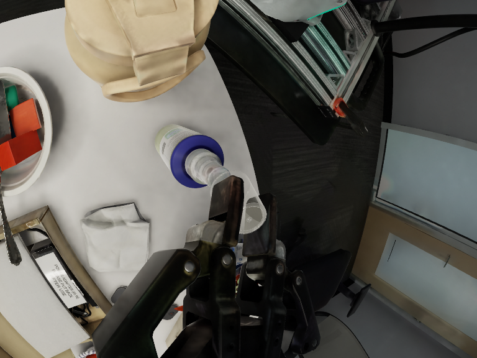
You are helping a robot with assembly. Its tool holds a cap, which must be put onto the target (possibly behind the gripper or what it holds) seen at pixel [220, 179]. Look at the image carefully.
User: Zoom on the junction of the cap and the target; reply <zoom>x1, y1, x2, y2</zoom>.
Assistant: <zoom>170, 150, 270, 250</zoom>
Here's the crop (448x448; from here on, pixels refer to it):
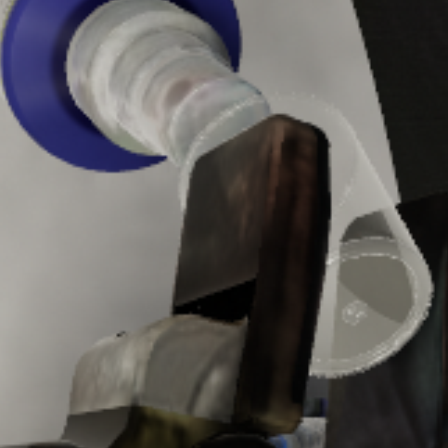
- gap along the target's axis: 15.3 mm

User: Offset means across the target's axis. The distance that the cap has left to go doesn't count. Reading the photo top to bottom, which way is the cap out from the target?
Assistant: Toward the bottom

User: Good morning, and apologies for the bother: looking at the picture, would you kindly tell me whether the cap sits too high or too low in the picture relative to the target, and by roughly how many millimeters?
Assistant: Too low, by 1.9 mm
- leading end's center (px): (270, 175)
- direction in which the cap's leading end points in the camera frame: [-0.34, -0.47, 0.81]
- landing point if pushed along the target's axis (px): (229, 143)

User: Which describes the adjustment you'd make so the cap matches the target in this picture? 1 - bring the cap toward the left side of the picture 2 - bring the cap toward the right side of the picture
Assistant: 1

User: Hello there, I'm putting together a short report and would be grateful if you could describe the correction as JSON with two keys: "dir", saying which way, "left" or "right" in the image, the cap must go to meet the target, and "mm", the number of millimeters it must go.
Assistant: {"dir": "left", "mm": 1.0}
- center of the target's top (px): (223, 132)

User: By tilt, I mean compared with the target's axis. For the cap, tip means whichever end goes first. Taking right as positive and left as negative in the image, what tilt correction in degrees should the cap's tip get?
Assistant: -6.2°

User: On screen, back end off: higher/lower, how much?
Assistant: Lower, 10.5°

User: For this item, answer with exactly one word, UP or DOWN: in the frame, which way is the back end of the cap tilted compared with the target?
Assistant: DOWN
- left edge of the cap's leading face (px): (178, 185)
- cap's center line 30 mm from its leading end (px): (347, 299)
